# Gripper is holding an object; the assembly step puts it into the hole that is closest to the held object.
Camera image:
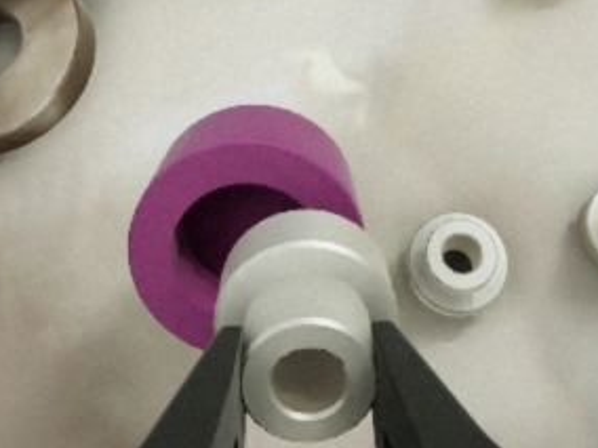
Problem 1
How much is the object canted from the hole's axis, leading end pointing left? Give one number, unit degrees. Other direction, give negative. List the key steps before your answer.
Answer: Leading end at (305, 287)
20 mm back along its center line: (308, 357)
If it were straight, that would be at (306, 358)
The difference has a component of 1.3 px right
At about 6.82 px/mm, that's 1.3 / 6.82 = 0.2 mm
Its back end leans asin(0.2 / 20) = 1° that way, so its leading end points left
=> 1
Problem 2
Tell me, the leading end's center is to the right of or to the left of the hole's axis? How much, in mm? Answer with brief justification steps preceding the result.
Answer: Leading end at (305, 287), hole at (247, 254)
Gap along the axis ≈ 24.8 mm
Pushed straight in, it lands at (304, 227)
Its miss has a component of 54.9 px right
Scale that way ≈ 4.77 px/mm
Offset = 54.9 / 4.77 = 11.5 mm
=> Right, 11.5 mm
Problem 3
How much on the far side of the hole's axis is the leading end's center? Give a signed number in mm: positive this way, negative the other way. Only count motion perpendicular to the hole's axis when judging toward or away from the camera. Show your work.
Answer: Leading end at (305, 287), hole at (247, 254)
Gap along the axis ≈ 24.8 mm
Pushed straight in, it lands at (304, 227)
Its miss has a component of 31.0 px to the near side
Scale that way ≈ 4.4 px/mm
Offset = 31.0 / 4.4 = 7.0 mm
=> -7.0
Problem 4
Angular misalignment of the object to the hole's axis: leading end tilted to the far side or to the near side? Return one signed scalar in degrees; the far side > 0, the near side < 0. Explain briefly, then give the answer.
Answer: If it were straight, the object would be seen about 30° from end-on
It's seen about 29° from end-on
Its back end leans 30 - 29 = 1° to the near side, so its leading end points to the far side
=> 1
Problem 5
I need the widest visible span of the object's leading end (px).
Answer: 169 px
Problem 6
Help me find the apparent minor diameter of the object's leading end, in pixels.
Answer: 152 px
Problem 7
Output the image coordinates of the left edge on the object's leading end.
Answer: (220, 283)
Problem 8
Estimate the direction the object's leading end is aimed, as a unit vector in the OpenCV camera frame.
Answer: [-0.04, -0.22, 0.97]
